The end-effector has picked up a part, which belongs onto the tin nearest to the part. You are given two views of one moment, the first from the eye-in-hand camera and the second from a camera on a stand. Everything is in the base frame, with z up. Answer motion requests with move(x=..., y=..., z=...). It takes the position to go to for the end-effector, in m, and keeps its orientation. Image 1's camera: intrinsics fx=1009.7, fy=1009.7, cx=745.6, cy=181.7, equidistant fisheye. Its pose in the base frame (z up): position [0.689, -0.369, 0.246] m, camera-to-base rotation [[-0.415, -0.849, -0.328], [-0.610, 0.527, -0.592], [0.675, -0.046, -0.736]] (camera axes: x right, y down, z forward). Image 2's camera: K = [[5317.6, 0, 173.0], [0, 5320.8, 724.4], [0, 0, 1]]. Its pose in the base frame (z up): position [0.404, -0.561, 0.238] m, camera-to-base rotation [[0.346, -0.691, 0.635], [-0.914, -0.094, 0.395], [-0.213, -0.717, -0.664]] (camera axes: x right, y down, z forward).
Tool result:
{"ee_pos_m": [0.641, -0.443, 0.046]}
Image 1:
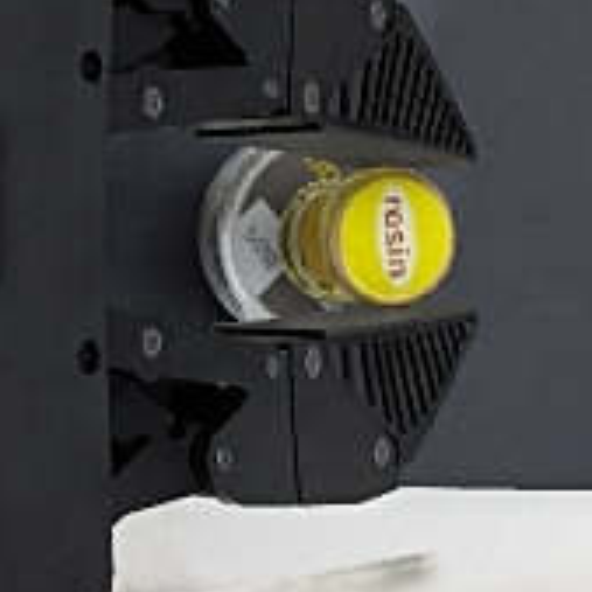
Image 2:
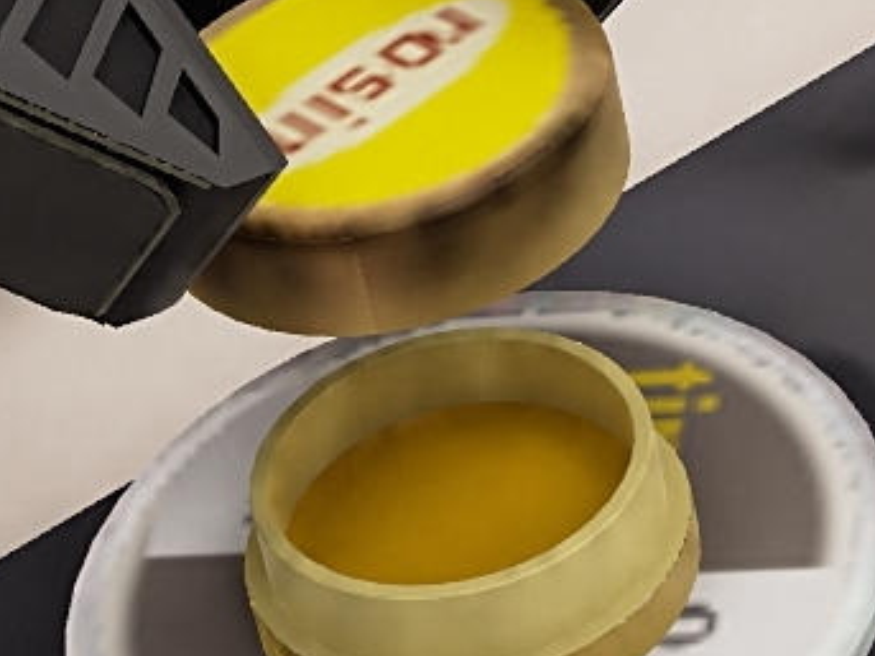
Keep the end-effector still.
move(x=0.641, y=-0.443, z=0.046)
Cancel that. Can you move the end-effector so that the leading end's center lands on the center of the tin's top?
move(x=0.640, y=-0.443, z=0.024)
